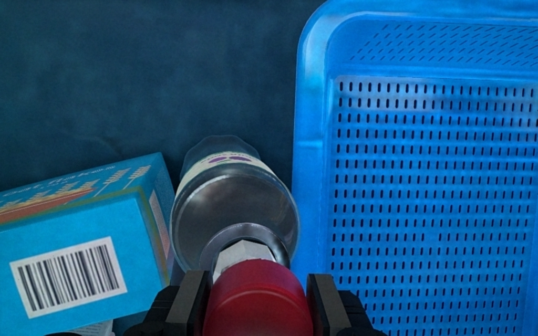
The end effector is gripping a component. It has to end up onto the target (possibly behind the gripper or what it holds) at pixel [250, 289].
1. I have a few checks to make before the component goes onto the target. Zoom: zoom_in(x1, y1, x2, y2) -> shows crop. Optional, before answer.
zoom_in(180, 196, 320, 336)
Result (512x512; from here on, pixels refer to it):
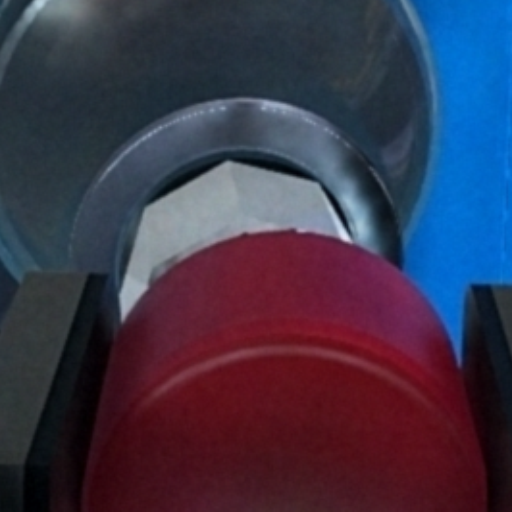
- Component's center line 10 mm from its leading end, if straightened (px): (296, 455)
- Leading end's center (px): (282, 402)
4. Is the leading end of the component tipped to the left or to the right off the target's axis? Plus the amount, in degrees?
5 degrees right
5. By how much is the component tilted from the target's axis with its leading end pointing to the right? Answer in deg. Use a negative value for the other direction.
5
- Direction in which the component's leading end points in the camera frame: [-0.03, -0.16, 0.99]
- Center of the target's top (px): (258, 343)
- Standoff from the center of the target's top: 17.5 mm
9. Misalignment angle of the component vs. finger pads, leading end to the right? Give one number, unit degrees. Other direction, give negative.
-1
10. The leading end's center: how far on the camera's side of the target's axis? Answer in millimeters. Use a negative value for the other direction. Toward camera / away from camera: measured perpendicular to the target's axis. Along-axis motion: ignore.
1.8
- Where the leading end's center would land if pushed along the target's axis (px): (262, 322)
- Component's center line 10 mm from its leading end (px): (284, 456)
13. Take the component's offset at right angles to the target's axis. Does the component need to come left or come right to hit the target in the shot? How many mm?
Left, 0.8 mm
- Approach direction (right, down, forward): [-0.13, -0.16, 0.98]
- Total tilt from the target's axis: 5 degrees
